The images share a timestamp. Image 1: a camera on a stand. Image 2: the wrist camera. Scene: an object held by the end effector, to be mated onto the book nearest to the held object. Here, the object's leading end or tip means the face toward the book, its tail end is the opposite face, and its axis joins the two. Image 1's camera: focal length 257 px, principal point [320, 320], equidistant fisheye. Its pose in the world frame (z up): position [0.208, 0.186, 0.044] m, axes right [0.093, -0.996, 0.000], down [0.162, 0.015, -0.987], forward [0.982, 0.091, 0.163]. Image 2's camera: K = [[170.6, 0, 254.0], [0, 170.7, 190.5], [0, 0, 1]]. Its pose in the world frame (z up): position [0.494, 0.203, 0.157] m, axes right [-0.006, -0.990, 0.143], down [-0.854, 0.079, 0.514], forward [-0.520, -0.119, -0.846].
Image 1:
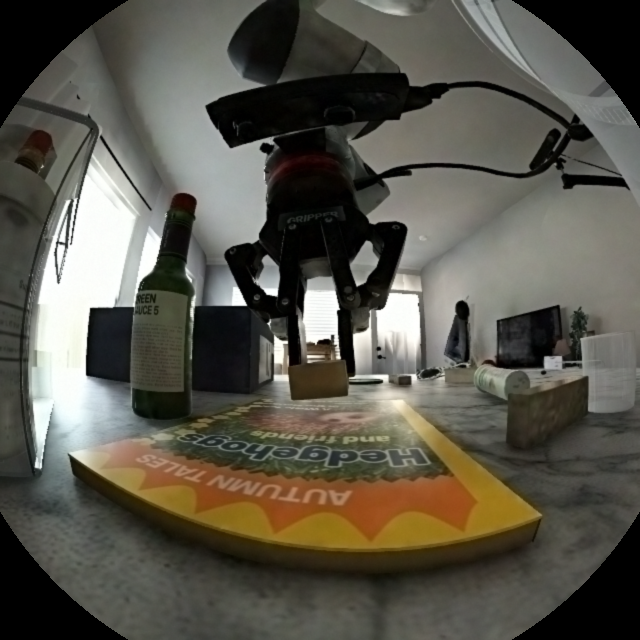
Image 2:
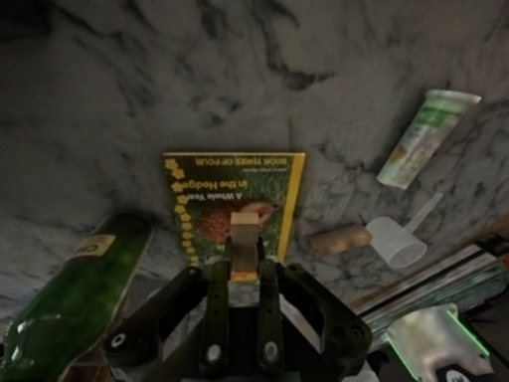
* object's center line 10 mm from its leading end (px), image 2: [245, 246]
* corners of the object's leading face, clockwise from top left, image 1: [290, 401], [314, 383], [349, 379], [348, 396]
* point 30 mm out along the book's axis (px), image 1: [313, 372]
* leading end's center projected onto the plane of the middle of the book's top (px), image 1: [327, 422]
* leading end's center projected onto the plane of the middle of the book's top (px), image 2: [243, 225]
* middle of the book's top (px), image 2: [238, 233]
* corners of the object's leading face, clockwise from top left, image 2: [231, 211], [258, 211], [256, 260], [234, 261]
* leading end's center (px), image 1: [327, 388]
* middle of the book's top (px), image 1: [313, 426]
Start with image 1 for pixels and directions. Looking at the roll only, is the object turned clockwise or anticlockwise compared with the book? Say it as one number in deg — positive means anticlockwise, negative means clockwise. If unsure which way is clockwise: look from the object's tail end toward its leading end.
2
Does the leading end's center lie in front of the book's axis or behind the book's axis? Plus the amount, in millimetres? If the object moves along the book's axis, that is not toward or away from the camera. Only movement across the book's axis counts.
10.2 mm behind
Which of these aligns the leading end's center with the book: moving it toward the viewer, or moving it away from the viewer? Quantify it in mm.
10.2 mm toward
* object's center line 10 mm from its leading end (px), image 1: [325, 371]
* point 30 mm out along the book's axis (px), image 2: [240, 254]
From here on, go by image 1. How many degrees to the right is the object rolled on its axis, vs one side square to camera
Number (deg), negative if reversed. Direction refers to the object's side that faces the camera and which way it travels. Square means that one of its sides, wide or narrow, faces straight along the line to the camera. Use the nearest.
-6
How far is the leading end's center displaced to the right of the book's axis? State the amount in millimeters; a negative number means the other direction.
7.8
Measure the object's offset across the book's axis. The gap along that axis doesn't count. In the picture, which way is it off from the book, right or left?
right
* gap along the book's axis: 20.3 mm
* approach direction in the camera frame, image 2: [-0.14, -0.51, 0.85]
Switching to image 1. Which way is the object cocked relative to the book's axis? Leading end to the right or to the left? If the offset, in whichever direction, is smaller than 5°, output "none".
right
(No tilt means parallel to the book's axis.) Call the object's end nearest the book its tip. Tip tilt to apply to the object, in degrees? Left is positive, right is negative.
+6°
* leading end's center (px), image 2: [245, 239]
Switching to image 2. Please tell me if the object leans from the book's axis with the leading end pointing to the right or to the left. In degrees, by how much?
6° right
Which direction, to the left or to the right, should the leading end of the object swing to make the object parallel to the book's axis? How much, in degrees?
6° left
